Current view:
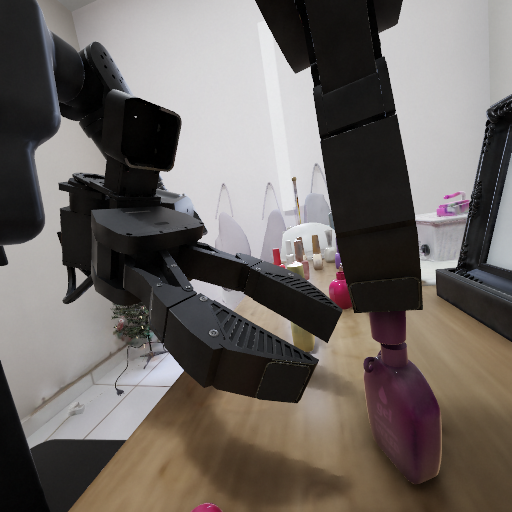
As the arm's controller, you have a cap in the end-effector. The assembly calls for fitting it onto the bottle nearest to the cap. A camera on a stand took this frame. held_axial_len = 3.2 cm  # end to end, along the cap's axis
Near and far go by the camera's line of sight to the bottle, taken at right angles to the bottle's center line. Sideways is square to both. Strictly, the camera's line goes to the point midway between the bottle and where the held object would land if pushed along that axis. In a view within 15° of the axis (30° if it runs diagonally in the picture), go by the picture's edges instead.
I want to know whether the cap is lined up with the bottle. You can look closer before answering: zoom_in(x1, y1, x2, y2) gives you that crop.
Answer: zoom_in(330, 290, 430, 390)
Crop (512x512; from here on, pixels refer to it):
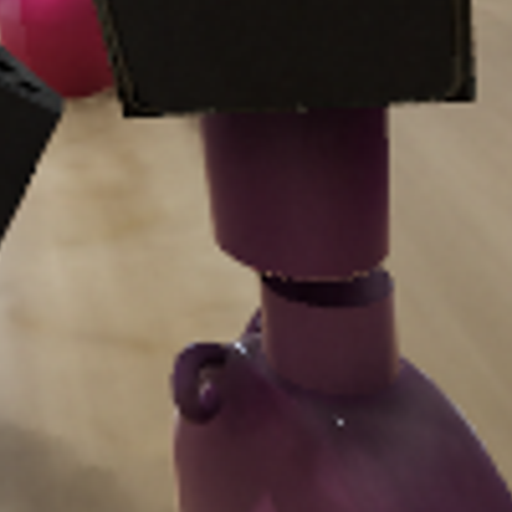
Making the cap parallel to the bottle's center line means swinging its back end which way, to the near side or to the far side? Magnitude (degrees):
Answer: 1 degree to the near side
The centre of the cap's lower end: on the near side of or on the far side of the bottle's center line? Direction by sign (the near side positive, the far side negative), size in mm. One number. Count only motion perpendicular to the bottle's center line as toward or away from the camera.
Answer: 0
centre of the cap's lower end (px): (299, 244)
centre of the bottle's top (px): (323, 276)
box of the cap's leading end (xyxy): [212, 209, 391, 284]
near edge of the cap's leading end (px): (301, 283)
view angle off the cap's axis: 64 degrees
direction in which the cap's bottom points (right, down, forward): [0.14, 0.98, 0.13]
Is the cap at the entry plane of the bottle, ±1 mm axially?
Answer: no
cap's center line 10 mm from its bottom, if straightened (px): (291, 147)
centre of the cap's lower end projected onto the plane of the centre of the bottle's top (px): (301, 273)
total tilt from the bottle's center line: 1 degree
